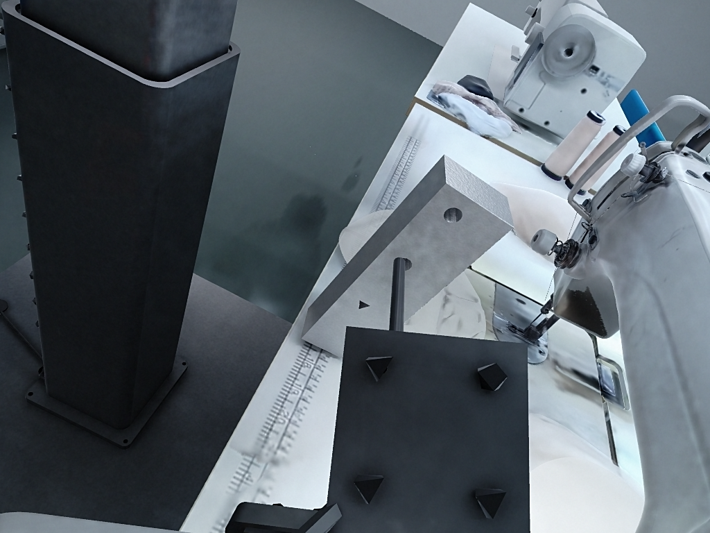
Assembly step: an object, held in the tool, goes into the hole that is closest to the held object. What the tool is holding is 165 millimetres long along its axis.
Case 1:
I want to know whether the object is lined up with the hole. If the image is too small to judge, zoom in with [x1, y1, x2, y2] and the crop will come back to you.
[340, 200, 460, 320]
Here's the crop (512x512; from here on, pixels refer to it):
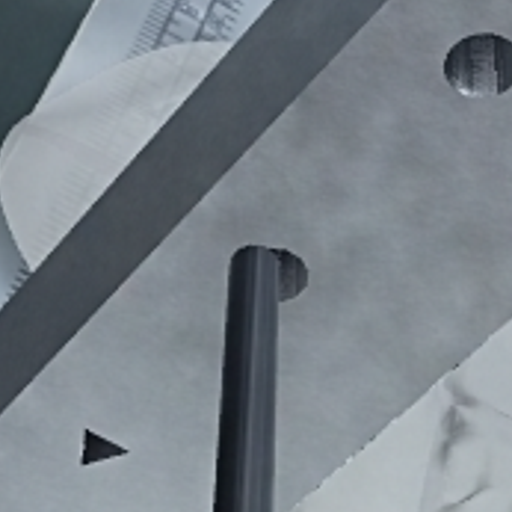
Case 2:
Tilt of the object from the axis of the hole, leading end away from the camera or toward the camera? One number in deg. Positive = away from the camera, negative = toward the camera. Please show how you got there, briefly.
If it were straight, the object would be seen about 41° from end-on
It's seen about 29° from end-on
Its tail end leans 41 - 29 = 12° toward the camera, so its leading end points away from the camera
=> 12
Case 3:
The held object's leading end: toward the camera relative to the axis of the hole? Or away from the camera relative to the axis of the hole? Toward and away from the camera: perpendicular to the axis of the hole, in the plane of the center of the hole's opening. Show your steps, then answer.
Leading end at (253, 266), hole at (272, 275)
Gap along the axis ≈ 14.8 mm
Pushed straight in, it lands at (257, 200)
Its miss has a component of 74.4 px toward the camera
Scale that way ≈ 5.19 px/mm
Offset = 74.4 / 5.19 = 14.3 mm
=> Toward
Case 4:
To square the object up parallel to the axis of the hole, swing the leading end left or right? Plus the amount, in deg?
1° right
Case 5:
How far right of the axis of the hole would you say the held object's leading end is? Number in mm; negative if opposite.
-2.7
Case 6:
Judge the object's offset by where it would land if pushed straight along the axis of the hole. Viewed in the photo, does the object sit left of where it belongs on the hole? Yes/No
Yes
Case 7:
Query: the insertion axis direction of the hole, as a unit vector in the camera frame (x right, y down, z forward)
[0.11, -0.66, 0.75]
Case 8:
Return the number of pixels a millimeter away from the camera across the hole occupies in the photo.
5.0
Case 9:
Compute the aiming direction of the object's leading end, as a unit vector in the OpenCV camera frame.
[0.10, -0.50, 0.86]
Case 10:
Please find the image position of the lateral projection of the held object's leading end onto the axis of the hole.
(269, 342)
